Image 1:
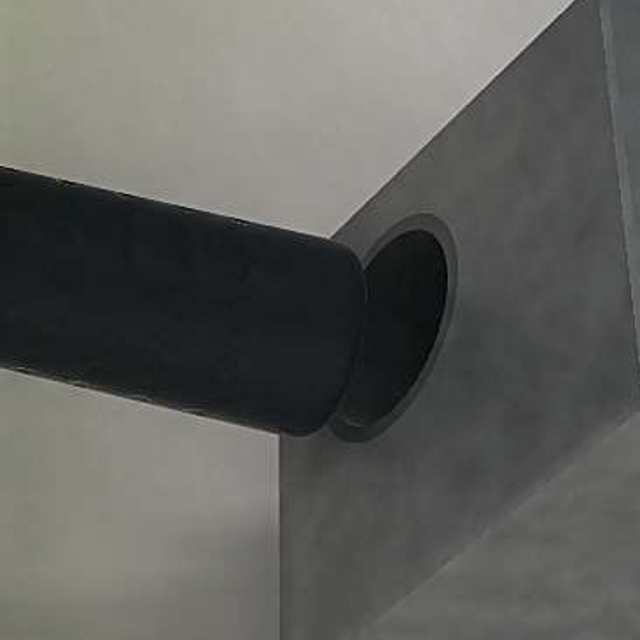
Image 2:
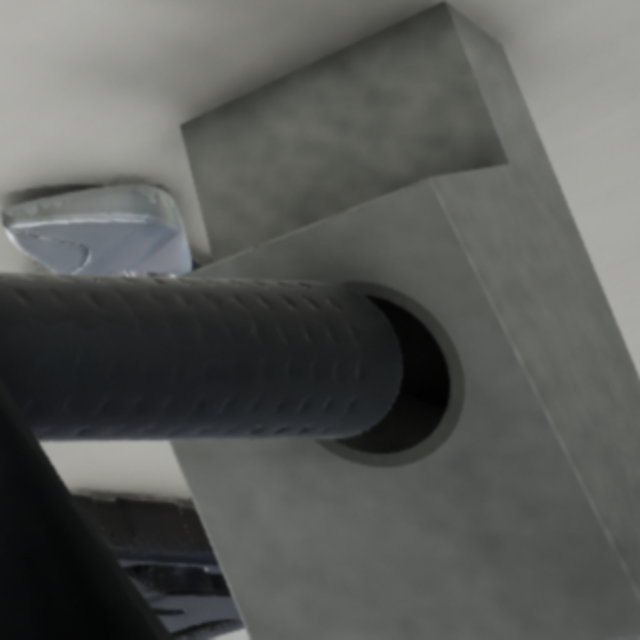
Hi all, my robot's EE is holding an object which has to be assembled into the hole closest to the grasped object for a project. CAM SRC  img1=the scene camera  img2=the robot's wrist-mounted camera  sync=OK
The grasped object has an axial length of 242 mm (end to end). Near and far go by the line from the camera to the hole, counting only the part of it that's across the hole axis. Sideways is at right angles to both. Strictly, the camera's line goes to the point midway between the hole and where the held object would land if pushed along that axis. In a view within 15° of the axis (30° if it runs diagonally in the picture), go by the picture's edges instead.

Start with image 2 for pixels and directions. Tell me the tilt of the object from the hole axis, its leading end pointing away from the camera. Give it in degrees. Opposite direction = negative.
0
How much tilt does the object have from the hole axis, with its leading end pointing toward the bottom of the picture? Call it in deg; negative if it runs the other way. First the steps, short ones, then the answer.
Leading end at (330, 359)
50 mm back along its center line: (145, 356)
If it were straight, that would be at (177, 421)
The difference has a component of 72.0 px toward the top of the picture
At about 8.67 px/mm, that's 72.0 / 8.67 = 8.3 mm
Its tail end leans asin(8.3 / 50) = 10° that way, so its leading end points toward the bottom of the picture
Answer: 10
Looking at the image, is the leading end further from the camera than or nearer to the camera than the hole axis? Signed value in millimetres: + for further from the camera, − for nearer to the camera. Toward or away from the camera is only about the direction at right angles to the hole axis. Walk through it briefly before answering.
Image 2: leading end at (330, 359), hole at (365, 373)
Image 1: leading end at (331, 343), hole at (387, 327)
Let g be the gap along the axis, d the offset away from image 2's camera, and s the offset downward in image 2
s ≈ -3.7 mm
In image 2 it looks 3.3 mm out along the axis: 0.37 g + 0.93 d + 0.02 s = 3.3
In image 1 it looks 5.0 mm out along the axis: 0.89 g - 0.34 d - 0.31 s = 5.0
Solving: g = 5.0 mm, d = 1.7 mm
Answer: 1.7
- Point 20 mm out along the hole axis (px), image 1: (232, 267)
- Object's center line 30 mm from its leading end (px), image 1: (69, 282)
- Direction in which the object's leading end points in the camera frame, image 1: [0.86, 0.21, 0.46]
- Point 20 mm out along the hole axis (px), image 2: (314, 396)
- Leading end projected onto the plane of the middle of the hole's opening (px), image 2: (342, 354)
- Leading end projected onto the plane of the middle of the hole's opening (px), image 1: (369, 357)
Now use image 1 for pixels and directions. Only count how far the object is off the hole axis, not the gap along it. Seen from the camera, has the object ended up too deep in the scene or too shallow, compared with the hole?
Too deep
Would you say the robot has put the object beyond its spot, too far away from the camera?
Yes
